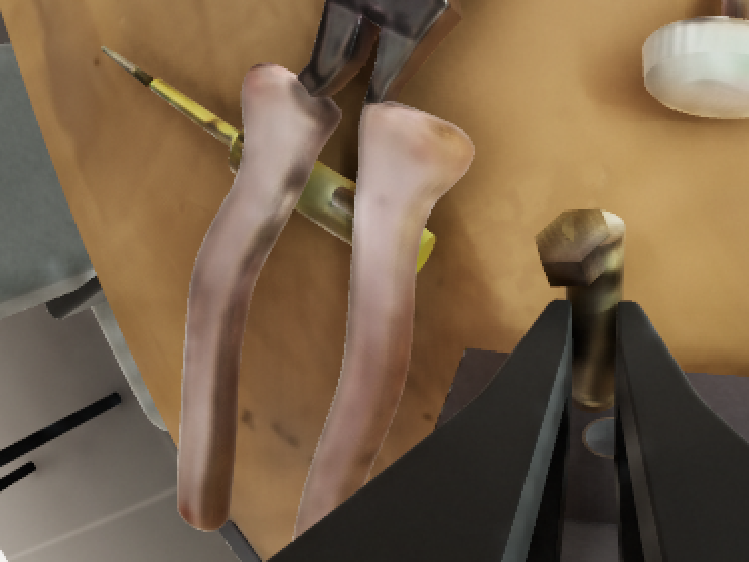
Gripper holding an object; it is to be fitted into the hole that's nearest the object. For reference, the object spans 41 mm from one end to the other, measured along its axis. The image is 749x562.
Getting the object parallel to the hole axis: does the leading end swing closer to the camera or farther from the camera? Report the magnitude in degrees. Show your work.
If it were straight, the object would be seen about 40° from end-on
It's seen about 36° from end-on
Its back end leans 40 - 36 = 4° closer to the camera, so its leading end points farther from the camera
Final answer: Closer, 4°

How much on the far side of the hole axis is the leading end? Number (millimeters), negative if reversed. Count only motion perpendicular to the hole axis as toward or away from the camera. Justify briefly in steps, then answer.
Leading end at [592, 398], hole at [612, 437]
Gap along the axis ≈ 8.7 mm
Pushed straight in, it lands at [593, 429]
Its miss has a component of 8.2 px farther from the camera
Scale that way ≈ 4.24 px/mm
Offset = 8.2 / 4.24 = 1.9 mm
Final answer: 1.9
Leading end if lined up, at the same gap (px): [613, 407]
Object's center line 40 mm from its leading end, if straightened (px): [590, 213]
